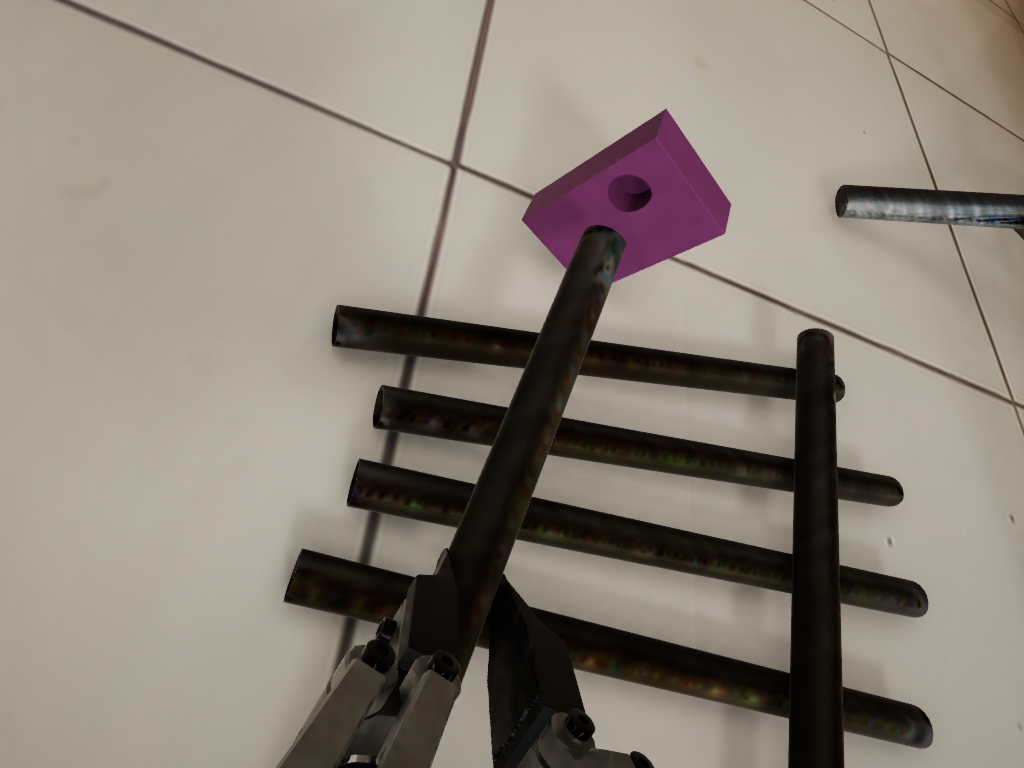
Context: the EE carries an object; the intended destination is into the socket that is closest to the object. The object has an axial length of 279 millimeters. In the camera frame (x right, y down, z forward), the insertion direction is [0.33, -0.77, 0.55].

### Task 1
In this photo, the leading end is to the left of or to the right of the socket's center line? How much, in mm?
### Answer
left, 3 mm

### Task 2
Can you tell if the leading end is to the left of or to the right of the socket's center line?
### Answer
left

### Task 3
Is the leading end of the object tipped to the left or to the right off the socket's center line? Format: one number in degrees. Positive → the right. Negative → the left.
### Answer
1

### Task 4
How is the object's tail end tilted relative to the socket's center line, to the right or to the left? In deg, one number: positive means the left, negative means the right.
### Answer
1

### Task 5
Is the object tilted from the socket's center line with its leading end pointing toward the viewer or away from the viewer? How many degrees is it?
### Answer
toward, 8°

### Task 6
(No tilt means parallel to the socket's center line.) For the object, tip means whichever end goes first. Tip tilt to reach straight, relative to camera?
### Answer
8° away from the camera.

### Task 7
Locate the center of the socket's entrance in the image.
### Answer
[629, 194]

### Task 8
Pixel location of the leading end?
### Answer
[603, 242]

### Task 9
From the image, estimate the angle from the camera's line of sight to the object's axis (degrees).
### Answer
49°

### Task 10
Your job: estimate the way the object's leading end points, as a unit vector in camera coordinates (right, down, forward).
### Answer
[0.36, -0.83, 0.43]

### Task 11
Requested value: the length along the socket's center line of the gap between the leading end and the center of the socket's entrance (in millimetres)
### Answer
35 mm

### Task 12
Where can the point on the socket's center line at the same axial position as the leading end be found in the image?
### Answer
[610, 245]

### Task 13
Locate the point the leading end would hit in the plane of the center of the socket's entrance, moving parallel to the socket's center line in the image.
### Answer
[623, 191]
